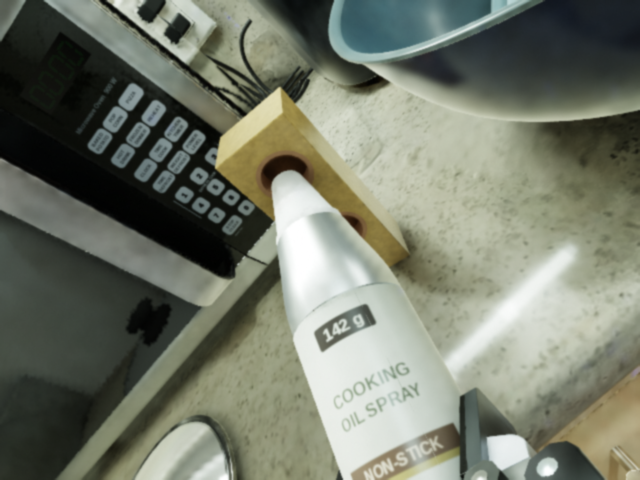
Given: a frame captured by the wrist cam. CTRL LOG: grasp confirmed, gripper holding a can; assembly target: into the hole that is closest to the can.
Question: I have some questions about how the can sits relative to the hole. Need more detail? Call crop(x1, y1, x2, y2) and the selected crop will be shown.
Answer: crop(170, 110, 370, 310)
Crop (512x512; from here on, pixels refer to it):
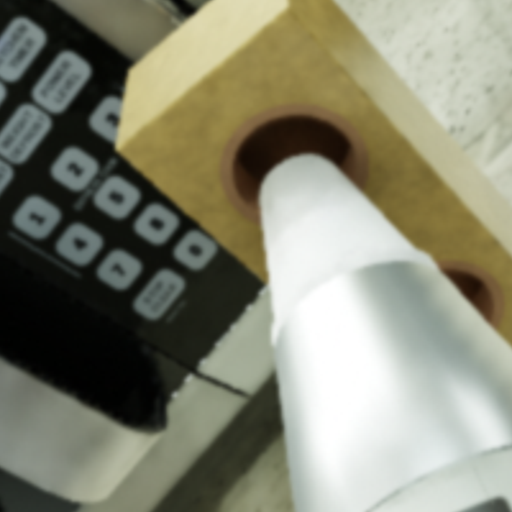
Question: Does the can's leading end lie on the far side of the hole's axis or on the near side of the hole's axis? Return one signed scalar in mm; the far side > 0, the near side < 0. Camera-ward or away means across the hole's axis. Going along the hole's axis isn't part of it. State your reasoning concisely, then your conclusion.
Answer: Leading end at (296, 179), hole at (294, 170)
Gap along the axis ≈ 3.2 mm
Pushed straight in, it lands at (295, 171)
Its miss has a component of 1.6 px to the far side
Scale that way ≈ 3.94 px/mm
Offset = 1.6 / 3.94 = 0.4 mm
Answer: +0.4
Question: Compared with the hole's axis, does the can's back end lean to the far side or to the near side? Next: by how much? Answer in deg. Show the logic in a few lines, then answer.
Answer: Leading end at (296, 179)
50 mm back along its center line: (375, 351)
If it were straight, that would be at (307, 320)
The difference has a component of 47.2 px to the far side
At about 4.1 px/mm, that's 47.2 / 4.1 = 11.5 mm
Its back end leans asin(11.5 / 50) = 13° that way, so its leading end points to the near side
Answer: 13° to the far side
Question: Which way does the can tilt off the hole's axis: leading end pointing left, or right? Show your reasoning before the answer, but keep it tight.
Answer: Leading end at (296, 179)
50 mm back along its center line: (375, 351)
If it were straight, that would be at (307, 320)
The difference has a component of 66.9 px right
At about 5.31 px/mm, that's 66.9 / 5.31 = 12.6 mm
Its back end leans asin(12.6 / 50) = 15° that way, so its leading end points left
Answer: left
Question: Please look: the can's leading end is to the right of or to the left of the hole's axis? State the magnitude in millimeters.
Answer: 0.1 mm right
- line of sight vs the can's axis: 47°
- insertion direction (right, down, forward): [-0.10, -0.63, 0.77]
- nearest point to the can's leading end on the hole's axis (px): (295, 177)
